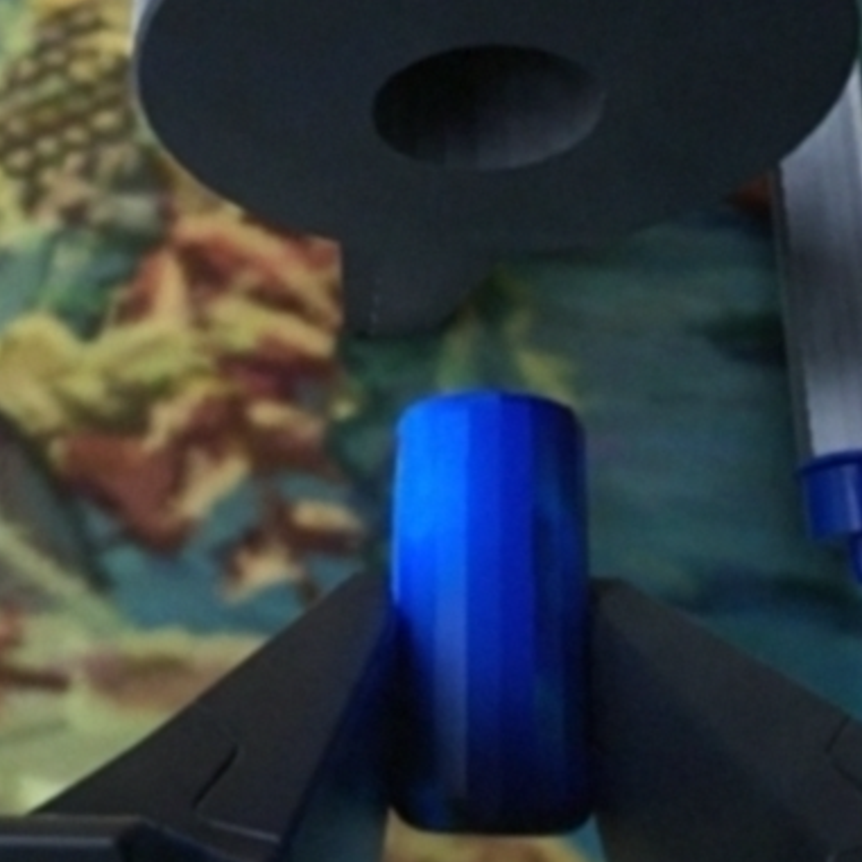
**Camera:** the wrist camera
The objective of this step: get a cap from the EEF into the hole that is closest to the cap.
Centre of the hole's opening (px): (486, 113)
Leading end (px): (490, 420)
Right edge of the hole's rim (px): (603, 107)
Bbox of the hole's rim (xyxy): [371, 45, 602, 169]
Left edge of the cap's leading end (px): (397, 421)
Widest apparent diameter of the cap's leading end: 187 px
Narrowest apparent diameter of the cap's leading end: 58 px
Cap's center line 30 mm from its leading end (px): (491, 755)
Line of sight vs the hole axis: 59 degrees
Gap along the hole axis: 28.2 mm
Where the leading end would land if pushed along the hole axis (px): (483, 153)
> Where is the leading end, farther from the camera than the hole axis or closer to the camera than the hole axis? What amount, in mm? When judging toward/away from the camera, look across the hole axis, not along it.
Farther, 7.6 mm
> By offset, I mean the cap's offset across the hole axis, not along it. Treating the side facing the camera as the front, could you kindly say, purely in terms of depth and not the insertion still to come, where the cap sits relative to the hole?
Behind it
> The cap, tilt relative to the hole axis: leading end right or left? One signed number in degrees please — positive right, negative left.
1
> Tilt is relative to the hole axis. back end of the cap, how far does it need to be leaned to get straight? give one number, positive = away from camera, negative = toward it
+2°
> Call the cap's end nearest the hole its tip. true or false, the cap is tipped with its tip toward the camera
false
